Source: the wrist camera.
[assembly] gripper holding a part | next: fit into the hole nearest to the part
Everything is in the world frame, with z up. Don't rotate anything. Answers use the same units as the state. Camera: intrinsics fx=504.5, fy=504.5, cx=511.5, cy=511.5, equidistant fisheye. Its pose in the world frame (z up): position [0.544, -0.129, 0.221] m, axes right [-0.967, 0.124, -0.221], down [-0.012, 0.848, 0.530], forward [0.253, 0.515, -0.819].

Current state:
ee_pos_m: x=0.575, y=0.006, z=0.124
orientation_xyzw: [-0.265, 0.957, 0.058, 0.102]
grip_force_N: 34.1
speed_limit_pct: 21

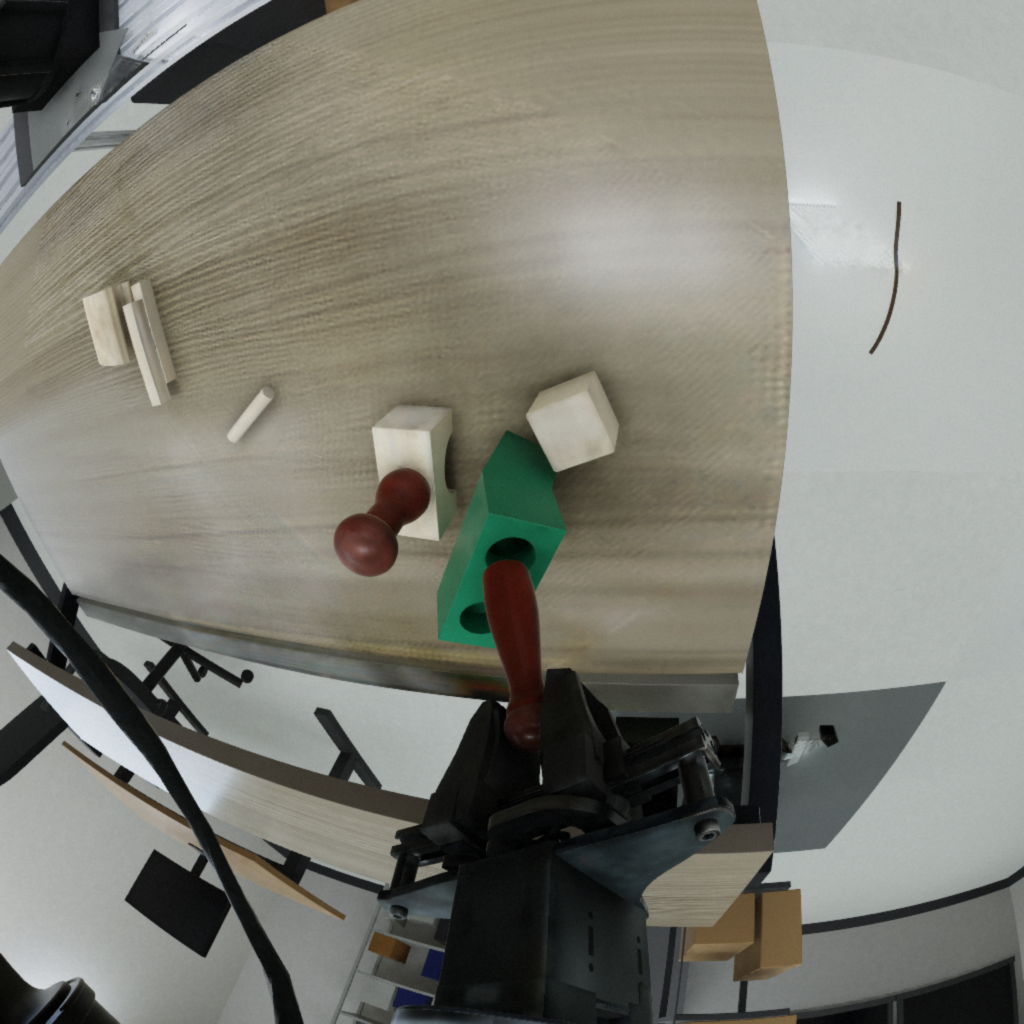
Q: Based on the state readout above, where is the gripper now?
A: x=0.575, y=0.006, z=0.124
